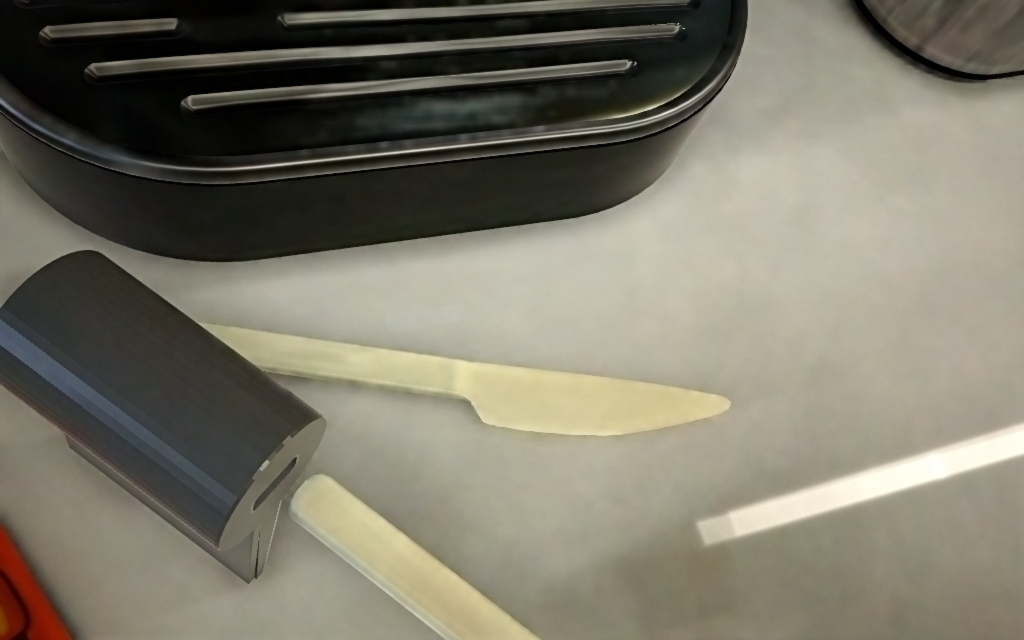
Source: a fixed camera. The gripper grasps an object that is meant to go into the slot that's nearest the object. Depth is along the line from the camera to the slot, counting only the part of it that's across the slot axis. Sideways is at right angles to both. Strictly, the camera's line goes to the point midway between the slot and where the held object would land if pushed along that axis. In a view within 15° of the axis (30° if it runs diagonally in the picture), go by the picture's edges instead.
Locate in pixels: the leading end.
x=299, y=488
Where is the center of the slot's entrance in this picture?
x=275, y=483
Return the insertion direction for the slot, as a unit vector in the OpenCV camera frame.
[-0.82, -0.57, 0.10]
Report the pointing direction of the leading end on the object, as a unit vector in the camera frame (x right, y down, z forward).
[-0.79, -0.61, 0.02]
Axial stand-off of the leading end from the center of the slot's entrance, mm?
3 mm
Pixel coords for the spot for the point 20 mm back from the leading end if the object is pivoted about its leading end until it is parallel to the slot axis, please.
x=393, y=557
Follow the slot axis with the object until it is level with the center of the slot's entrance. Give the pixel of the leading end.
x=284, y=476
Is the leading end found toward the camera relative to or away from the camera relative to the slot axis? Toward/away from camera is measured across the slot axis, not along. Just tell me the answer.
Away
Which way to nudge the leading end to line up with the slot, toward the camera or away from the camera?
Toward
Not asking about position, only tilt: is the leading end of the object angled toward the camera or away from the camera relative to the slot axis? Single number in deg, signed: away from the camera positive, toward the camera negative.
-6
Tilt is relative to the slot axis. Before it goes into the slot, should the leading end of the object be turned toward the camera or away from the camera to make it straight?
away
